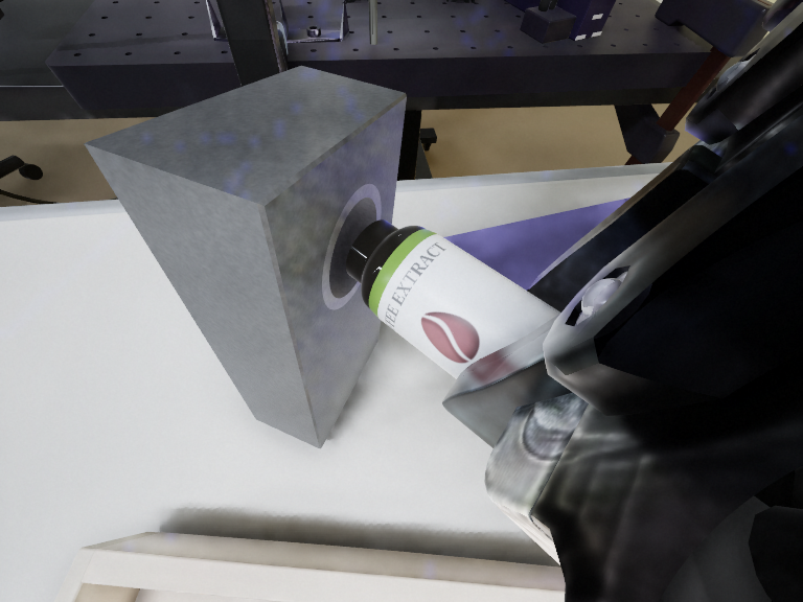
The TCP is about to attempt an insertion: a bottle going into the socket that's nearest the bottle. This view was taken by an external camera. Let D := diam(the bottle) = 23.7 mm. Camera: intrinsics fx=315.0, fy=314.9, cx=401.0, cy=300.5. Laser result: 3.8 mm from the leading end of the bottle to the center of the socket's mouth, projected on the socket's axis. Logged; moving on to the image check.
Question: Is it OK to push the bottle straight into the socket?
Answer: Not yet. Tilt the bottle's rear end 14.5° up in the image and 10.5° away from the camera, pivoting on its leading end. Shift the bottle 0.0012 m down in the image and 0.0016 m away from the camera. Then slide it straight in.
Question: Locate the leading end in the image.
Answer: [369, 249]
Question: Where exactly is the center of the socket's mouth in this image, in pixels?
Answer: [355, 249]
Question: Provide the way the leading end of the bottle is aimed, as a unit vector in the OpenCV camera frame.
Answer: [-0.77, -0.57, 0.29]
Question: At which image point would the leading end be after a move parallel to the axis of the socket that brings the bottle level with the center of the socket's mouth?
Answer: [354, 244]
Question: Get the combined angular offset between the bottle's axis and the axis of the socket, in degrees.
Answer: 17.9°
